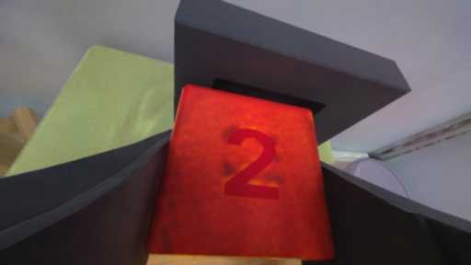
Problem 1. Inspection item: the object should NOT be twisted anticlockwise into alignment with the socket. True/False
True

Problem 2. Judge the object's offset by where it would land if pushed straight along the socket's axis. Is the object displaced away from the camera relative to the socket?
No

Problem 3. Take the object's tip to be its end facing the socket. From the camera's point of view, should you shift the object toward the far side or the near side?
The far side

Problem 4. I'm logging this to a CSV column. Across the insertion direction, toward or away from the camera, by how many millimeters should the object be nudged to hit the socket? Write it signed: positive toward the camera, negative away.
-9

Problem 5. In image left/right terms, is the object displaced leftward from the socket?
Yes

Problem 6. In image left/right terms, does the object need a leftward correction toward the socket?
No

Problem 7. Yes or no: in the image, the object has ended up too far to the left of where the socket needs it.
Yes

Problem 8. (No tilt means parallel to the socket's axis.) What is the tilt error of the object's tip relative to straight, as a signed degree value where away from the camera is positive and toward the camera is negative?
-2.0°

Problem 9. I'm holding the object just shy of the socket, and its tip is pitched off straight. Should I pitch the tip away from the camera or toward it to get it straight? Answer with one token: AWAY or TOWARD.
AWAY

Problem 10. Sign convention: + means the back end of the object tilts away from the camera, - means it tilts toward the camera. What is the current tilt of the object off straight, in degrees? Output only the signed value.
+2.0
